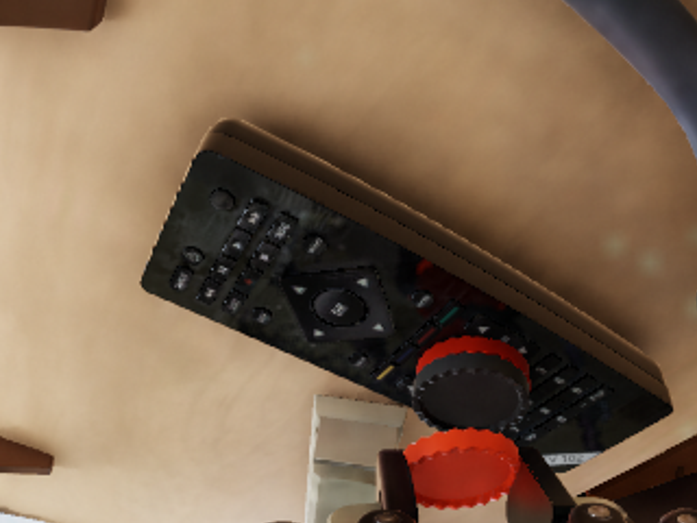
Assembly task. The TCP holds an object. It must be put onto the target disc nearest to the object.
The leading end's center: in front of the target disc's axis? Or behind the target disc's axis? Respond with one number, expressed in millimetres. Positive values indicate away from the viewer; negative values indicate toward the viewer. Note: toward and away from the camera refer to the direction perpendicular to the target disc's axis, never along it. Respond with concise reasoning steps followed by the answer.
Leading end at (457, 461), target disc at (470, 406)
Gap along the axis ≈ 17.5 mm
Pushed straight on, it lands at (459, 407)
Its miss has a component of 1.2 px away from the viewer
Scale that way ≈ 2.07 px/mm
Offset = 1.2 / 2.07 = 0.6 mm
Answer: 0.6

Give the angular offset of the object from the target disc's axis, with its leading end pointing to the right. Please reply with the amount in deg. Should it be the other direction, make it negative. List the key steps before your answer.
Leading end at (457, 461)
10 mm back along its center line: (461, 494)
If it were straight, that would be at (456, 495)
The difference has a component of 4.9 px to the right
At about 3.89 px/mm, that's 4.9 / 3.89 = 1.3 mm
Its tail end leans asin(1.3 / 10) = 7° that way, so its leading end points to the left
Answer: -7

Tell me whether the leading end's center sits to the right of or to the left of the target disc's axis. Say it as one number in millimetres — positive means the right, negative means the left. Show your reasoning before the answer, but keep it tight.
Leading end at (457, 461), target disc at (470, 406)
Gap along the axis ≈ 17.5 mm
Pushed straight on, it lands at (459, 407)
Its miss has a component of 11.6 px to the left
Scale that way ≈ 3.57 px/mm
Offset = 11.6 / 3.57 = 3.2 mm
Answer: -3.2
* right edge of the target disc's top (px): (529, 407)
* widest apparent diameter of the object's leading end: 124 px
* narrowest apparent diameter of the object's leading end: 62 px
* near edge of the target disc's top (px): (471, 368)
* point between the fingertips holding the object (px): (455, 481)
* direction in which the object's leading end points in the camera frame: [-0.02, -0.81, 0.58]
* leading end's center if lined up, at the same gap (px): (469, 460)
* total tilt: 7 degrees
